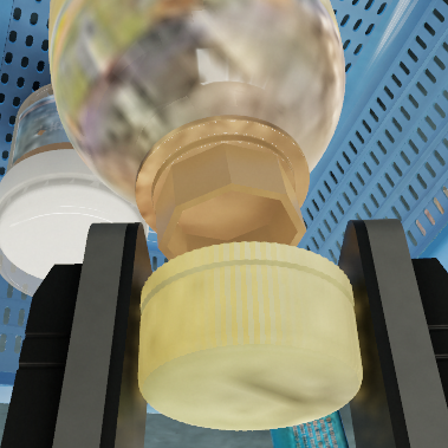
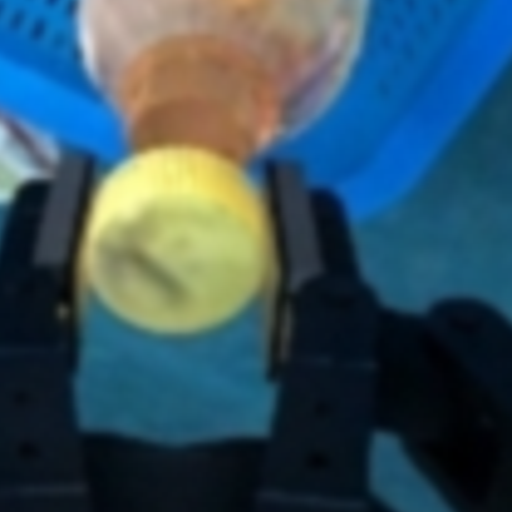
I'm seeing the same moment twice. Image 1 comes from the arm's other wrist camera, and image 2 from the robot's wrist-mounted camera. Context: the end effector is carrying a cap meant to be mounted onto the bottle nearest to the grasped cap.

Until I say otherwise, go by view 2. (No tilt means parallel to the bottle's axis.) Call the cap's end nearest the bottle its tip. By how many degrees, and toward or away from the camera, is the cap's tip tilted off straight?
8.6 degrees, away from the camera.
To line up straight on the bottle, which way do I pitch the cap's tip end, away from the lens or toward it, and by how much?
Toward the lens, 8.6°
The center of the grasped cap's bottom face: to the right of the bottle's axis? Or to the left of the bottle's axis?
right
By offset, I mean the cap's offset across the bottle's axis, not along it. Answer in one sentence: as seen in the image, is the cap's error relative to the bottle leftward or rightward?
Its error is rightward.
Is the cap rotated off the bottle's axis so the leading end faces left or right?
left
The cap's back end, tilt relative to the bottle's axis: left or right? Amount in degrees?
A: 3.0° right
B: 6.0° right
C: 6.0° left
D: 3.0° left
B
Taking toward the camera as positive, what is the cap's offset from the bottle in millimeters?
-4 mm
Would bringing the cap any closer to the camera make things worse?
No
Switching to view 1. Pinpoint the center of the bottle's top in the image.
(233, 238)
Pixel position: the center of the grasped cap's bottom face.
(246, 301)
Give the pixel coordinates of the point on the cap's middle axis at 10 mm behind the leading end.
(248, 365)
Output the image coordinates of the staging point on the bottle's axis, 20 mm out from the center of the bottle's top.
(252, 337)
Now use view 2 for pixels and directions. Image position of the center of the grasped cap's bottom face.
(177, 221)
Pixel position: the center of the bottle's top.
(189, 144)
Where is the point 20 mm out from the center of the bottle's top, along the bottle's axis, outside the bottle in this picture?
(174, 213)
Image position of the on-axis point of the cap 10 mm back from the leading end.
(177, 254)
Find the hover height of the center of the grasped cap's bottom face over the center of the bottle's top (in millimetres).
17
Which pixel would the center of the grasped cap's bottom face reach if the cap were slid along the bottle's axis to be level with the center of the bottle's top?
(190, 164)
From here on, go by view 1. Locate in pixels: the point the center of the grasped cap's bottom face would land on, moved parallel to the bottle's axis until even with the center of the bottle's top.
(231, 220)
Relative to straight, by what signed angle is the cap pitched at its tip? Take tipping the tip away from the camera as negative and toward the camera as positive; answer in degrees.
+7.0°
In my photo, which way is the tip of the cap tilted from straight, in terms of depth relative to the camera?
Toward the camera
